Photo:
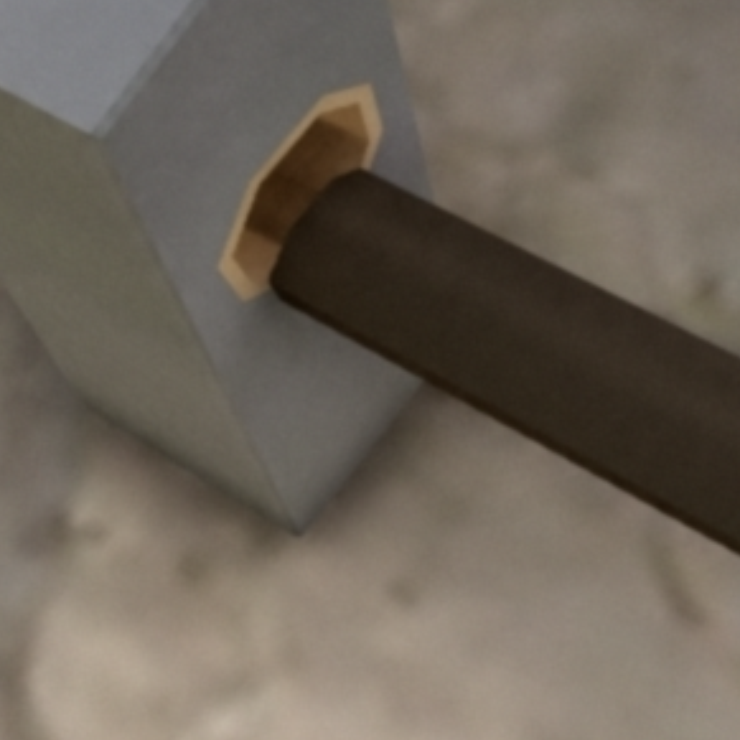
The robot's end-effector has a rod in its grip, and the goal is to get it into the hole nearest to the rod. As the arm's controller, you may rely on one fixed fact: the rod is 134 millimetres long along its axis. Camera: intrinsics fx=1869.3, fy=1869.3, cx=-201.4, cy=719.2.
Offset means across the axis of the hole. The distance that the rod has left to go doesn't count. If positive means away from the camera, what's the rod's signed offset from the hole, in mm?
+4.6 mm

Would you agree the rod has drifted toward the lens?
No

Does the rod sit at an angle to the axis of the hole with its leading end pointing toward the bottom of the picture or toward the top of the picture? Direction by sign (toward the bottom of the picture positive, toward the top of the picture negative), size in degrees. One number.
-0.7

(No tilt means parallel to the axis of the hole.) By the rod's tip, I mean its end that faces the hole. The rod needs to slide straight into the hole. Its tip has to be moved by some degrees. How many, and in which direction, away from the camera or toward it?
2.1 degrees, away from the camera.

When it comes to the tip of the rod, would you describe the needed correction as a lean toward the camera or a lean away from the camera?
Away

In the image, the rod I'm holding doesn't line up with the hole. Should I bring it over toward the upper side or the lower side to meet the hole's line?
upper

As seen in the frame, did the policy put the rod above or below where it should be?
Below

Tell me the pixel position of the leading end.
(317, 237)

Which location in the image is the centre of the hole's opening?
(302, 198)

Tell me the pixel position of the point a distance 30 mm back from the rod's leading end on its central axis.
(681, 429)

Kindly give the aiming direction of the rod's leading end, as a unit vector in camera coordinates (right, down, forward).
[-0.69, -0.55, 0.46]

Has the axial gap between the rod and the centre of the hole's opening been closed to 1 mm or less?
yes

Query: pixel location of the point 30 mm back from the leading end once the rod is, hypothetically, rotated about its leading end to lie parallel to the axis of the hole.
(681, 423)

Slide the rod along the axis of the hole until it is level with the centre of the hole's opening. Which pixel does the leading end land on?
(313, 234)

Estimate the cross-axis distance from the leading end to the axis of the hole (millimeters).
5.0 mm
